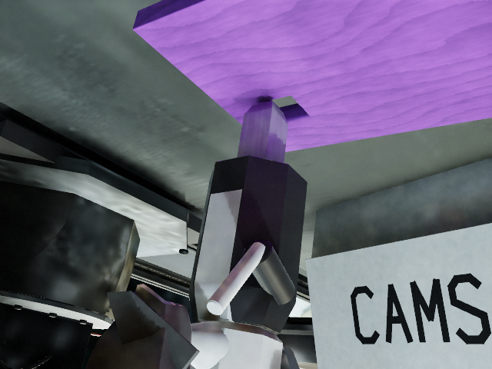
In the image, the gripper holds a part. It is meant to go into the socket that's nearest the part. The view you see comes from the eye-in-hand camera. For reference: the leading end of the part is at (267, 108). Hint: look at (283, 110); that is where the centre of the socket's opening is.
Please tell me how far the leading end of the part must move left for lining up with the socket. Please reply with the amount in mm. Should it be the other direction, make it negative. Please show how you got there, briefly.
Leading end at (267, 108), socket at (283, 110)
Gap along the axis ≈ 2.5 mm
Pushed straight in, it lands at (268, 101)
Its miss has a component of 15.7 px left
Scale that way ≈ 3.25 px/mm
Offset = 15.7 / 3.25 = 4.8 mm
So: -4.8
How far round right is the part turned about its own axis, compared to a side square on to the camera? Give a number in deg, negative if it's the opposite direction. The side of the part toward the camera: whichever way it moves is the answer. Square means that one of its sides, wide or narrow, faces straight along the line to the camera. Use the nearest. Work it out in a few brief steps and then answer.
Across its leading end, its midline runs from (256, 111) to (279, 106)
Square to the camera, that would run from (254, 107) to (281, 110)
So it's rolled about 36° left
So: -36
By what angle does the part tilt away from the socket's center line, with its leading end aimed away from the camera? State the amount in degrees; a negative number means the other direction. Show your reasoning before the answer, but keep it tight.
Leading end at (267, 108)
50 mm back along its center line: (245, 267)
If it were straight, that would be at (242, 269)
The difference has a component of 1.9 px toward the camera
At about 0.92 px/mm, that's 1.9 / 0.92 = 2.1 mm
Its tail end leans asin(2.1 / 50) = 2° that way, so its leading end points away from the camera
So: 2
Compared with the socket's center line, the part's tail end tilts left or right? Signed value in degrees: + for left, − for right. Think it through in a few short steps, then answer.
Leading end at (267, 108)
50 mm back along its center line: (245, 267)
If it were straight, that would be at (242, 269)
The difference has a component of 2.7 px right
At about 3.8 px/mm, that's 2.7 / 3.8 = 0.7 mm
Its tail end leans asin(0.7 / 50) = 1° that way, so its leading end points left
So: -1
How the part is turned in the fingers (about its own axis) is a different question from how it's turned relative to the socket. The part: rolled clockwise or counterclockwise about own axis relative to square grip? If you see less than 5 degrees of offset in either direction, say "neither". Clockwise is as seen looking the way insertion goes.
neither
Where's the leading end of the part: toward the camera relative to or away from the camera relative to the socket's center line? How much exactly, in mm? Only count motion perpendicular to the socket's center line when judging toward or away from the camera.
Toward, 3.8 mm
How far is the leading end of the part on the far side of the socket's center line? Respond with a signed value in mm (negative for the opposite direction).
-3.8
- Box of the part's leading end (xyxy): [249, 98, 286, 118]
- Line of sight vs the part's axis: 56 degrees
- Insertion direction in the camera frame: [0.15, -0.91, 0.39]
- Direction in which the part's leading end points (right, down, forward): [0.14, -0.89, 0.43]
